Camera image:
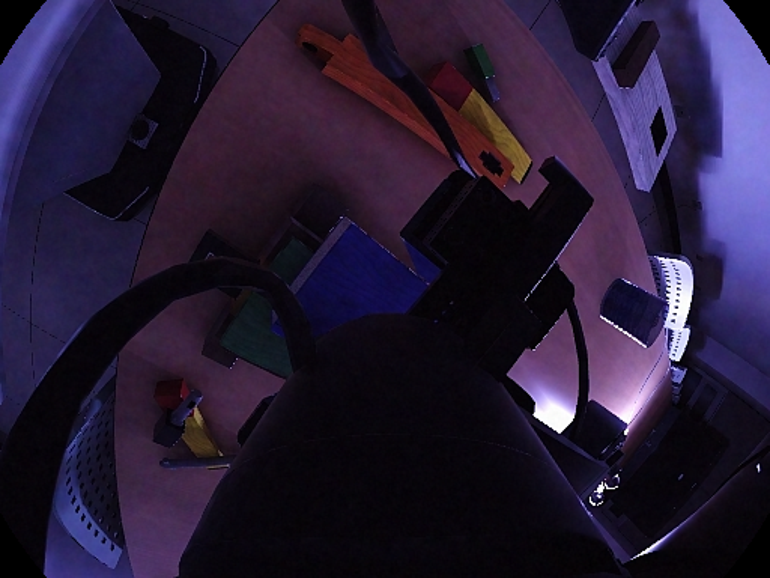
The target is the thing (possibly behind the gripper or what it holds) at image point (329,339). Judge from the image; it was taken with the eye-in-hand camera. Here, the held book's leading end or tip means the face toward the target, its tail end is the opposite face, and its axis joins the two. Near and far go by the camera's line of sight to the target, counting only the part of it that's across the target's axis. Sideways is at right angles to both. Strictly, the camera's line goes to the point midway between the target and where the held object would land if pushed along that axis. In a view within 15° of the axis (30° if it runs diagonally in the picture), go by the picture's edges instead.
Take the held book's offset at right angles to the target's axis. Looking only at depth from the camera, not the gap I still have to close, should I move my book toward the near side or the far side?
Toward the far side.
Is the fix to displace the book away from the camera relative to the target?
Yes
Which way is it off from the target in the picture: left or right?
Right
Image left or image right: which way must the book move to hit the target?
Image left
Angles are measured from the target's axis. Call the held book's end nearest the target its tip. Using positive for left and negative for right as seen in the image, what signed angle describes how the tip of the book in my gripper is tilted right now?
-2°
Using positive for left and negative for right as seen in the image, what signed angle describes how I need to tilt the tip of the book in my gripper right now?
2°
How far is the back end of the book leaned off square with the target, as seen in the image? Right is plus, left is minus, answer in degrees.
-2°
